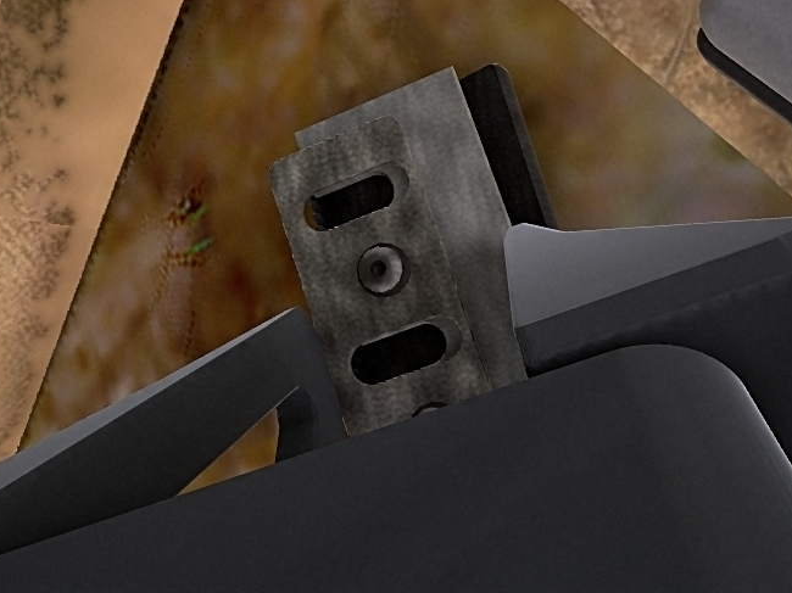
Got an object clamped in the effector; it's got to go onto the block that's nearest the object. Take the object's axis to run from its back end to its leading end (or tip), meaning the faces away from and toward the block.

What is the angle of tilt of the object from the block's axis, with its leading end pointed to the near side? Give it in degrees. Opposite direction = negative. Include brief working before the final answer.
If it were straight, the object would be seen about 29° from end-on
It's seen about 12° from end-on
Its back end leans 29 - 12 = 17° to the near side, so its leading end points to the far side
=> -17
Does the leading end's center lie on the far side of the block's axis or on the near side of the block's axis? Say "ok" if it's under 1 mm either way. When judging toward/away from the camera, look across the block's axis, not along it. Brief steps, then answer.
Leading end at x=437, y=341, block at x=458, y=342
Gap along the axis ≈ 8.4 mm
Pushed straight on, it lands at x=461, y=340
Its miss has a component of 2.4 px to the near side
Scale that way ≈ 5.27 px/mm
Offset = 2.4 / 5.27 = 0.5 mm
=> ok
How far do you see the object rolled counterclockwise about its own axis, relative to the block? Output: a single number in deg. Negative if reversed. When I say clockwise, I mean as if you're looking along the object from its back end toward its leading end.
1
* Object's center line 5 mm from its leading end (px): x=430, y=341
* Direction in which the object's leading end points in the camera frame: [0.25, 0.12, 0.96]
